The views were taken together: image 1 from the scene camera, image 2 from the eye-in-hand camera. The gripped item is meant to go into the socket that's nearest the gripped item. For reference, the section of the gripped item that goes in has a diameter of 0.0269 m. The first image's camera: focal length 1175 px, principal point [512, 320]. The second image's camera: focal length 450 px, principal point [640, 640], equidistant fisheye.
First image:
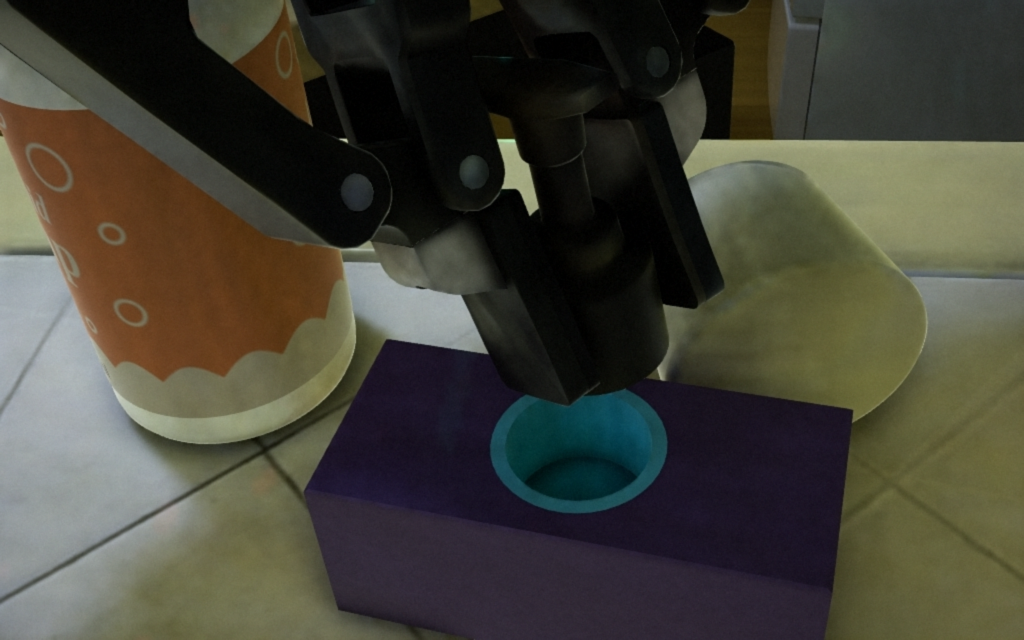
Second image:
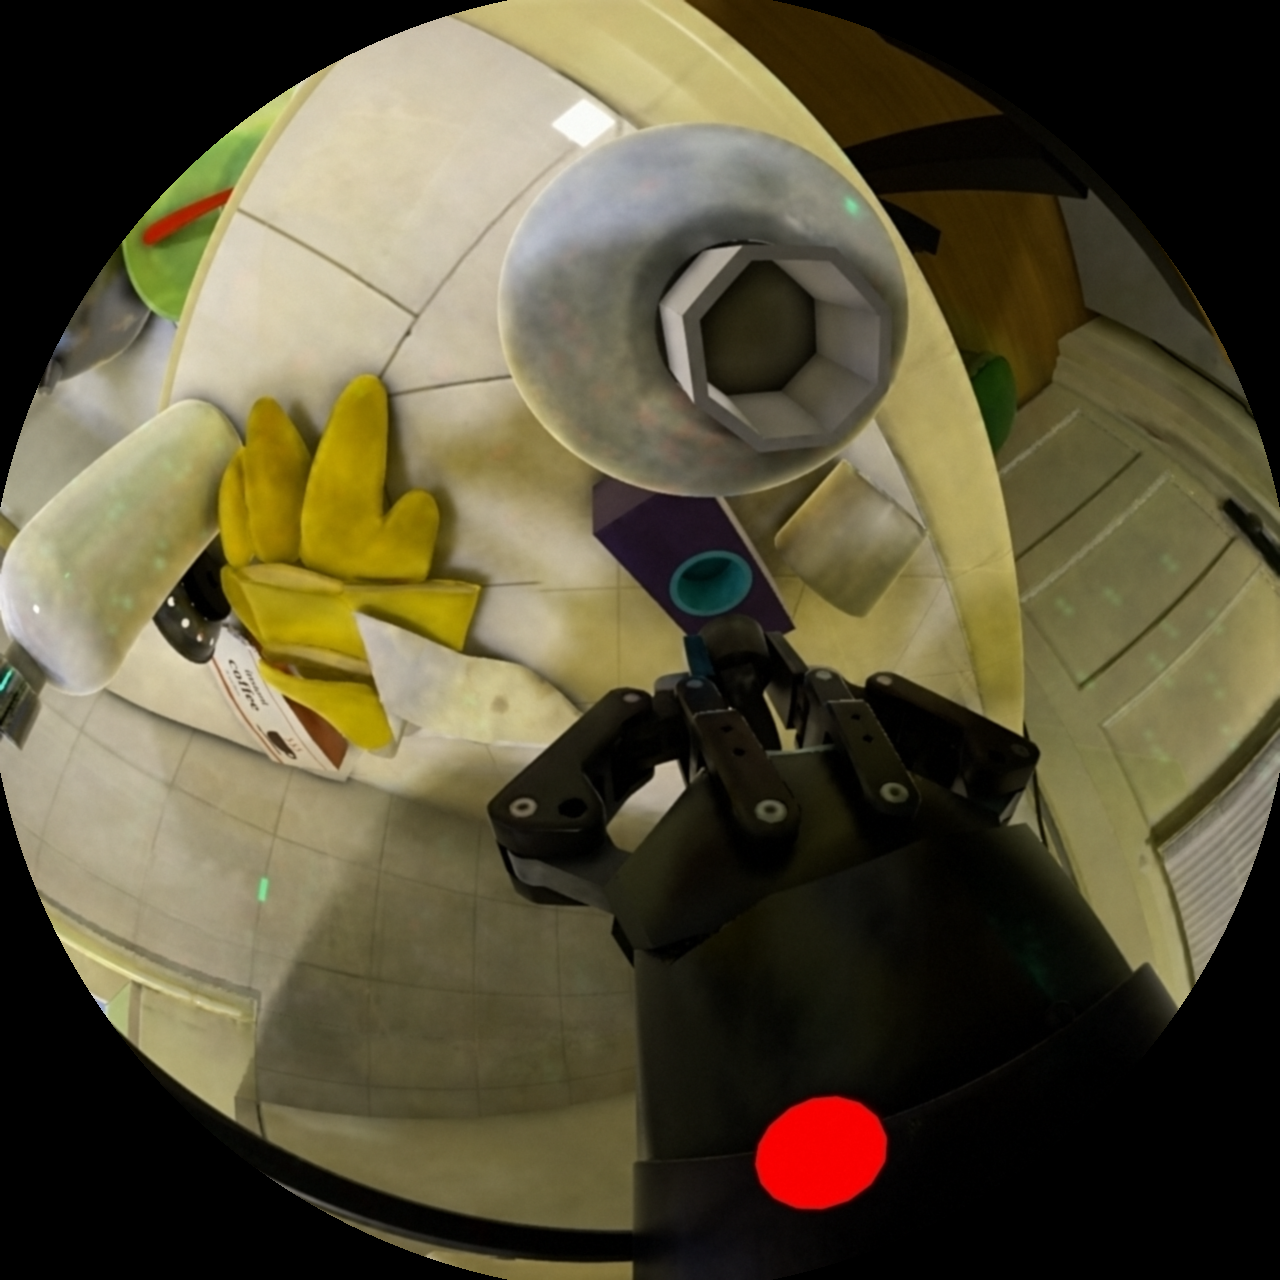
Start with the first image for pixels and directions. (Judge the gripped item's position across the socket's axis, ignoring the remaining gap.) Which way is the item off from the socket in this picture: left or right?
right
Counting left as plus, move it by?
4.4 mm
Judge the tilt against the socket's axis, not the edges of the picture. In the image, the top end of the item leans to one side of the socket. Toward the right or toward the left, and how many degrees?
Toward the left, 6°
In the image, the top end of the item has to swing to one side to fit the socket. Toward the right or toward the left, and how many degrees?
Toward the right, 6°
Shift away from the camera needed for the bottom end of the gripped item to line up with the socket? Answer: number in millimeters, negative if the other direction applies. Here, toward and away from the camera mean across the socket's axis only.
2.3
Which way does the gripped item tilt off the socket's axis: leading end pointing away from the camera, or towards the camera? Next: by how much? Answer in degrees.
Towards, 3°
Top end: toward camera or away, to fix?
toward
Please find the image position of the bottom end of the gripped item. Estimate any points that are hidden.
[597, 348]
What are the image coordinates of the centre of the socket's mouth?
[578, 443]
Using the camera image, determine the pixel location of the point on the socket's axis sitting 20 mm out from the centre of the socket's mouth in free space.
[574, 371]
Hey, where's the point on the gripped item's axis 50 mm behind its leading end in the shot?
[552, 109]
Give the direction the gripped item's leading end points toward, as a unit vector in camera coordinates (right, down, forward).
[0.18, 0.77, 0.61]
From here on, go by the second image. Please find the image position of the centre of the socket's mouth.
[711, 585]
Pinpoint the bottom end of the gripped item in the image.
[729, 640]
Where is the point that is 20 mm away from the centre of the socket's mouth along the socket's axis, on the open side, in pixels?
[721, 617]
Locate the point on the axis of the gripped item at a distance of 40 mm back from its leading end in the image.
[750, 719]
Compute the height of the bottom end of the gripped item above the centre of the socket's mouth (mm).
28.1 mm
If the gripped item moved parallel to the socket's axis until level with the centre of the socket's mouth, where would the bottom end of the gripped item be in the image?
[714, 593]
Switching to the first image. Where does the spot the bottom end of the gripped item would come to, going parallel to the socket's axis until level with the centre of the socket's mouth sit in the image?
[600, 450]
